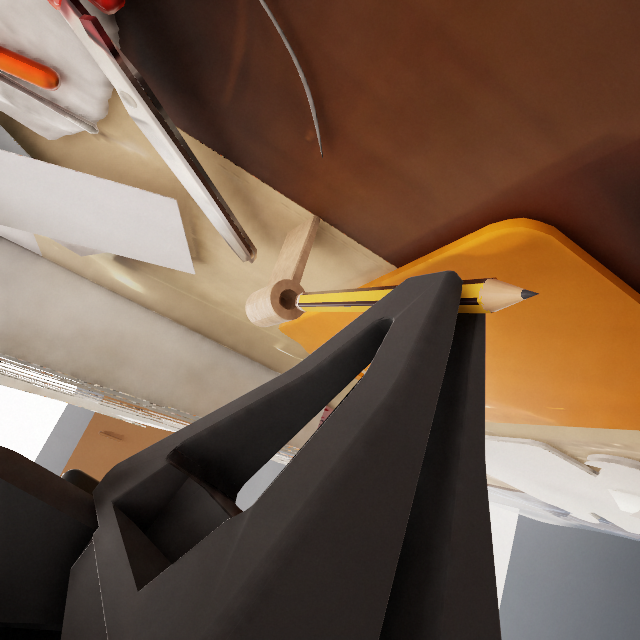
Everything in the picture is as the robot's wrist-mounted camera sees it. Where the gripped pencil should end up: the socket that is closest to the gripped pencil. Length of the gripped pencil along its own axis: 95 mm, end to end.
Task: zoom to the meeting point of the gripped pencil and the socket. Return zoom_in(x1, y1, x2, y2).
zoom_in(260, 250, 360, 350)
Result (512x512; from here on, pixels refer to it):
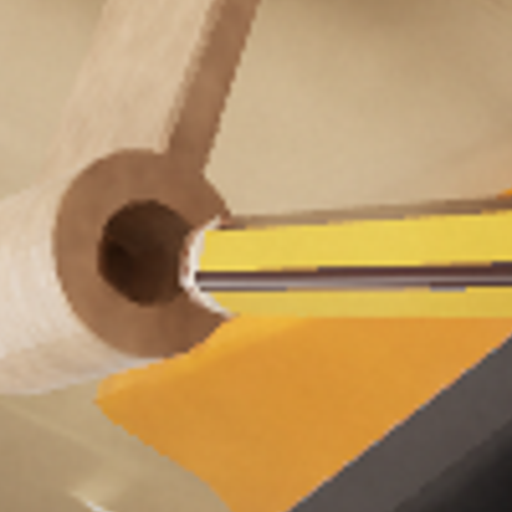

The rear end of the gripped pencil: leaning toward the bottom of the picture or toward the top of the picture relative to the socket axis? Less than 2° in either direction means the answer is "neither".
Down

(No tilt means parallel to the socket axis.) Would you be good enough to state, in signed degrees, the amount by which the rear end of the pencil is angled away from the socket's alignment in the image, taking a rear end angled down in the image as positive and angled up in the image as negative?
+7°

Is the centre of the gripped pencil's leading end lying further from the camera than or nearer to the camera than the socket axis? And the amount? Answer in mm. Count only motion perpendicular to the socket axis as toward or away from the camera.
0.0 mm

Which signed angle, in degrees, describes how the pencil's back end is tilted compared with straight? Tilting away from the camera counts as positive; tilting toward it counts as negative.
-6°

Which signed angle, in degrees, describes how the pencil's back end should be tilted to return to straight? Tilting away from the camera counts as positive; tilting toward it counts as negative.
+6°

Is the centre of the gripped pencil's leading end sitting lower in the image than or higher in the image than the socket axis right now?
Lower
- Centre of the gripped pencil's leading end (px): (215, 266)
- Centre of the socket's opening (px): (148, 253)
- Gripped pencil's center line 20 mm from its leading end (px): (352, 261)
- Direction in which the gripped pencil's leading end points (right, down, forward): [-0.46, -0.02, 0.89]
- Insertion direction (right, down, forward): [-0.51, 0.12, 0.85]
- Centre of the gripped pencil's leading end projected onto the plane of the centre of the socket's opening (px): (160, 284)
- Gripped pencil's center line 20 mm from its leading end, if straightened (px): (367, 216)
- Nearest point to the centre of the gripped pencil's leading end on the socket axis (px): (203, 233)
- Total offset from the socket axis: 2.4 mm
